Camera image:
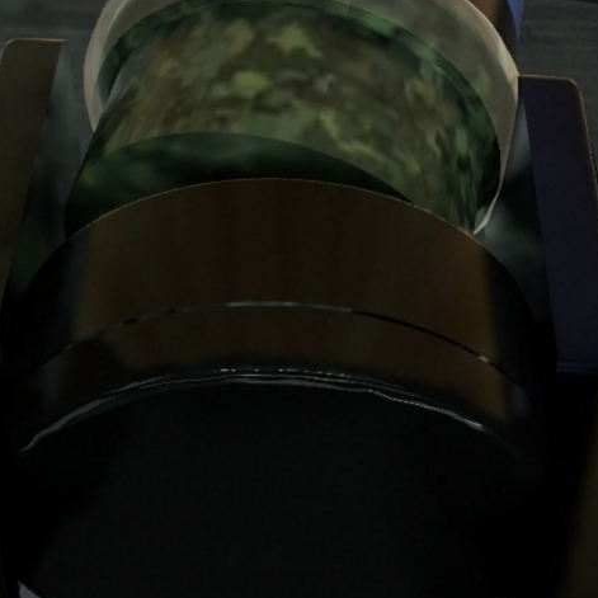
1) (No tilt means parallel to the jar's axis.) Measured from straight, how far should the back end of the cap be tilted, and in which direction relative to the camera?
8°, away from the camera
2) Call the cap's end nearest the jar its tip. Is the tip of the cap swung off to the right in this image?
No.
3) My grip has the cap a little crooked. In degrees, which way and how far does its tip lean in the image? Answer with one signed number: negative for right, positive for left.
10°
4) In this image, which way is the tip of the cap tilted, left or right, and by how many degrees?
Left, 10 degrees
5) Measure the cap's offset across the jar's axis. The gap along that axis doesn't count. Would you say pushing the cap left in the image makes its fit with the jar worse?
No
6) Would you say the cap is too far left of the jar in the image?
No
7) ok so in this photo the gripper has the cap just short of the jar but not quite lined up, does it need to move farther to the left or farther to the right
farther to the left
